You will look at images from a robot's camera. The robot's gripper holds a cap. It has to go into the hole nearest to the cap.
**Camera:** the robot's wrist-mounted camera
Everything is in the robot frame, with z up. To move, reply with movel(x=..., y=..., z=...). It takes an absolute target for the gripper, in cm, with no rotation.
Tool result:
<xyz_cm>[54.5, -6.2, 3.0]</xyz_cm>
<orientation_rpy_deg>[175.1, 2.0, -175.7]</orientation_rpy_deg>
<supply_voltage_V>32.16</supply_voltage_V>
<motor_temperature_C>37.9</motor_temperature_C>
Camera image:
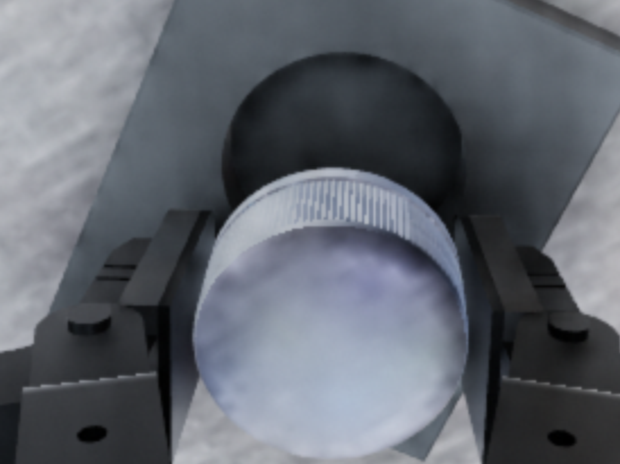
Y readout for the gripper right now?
-6.2
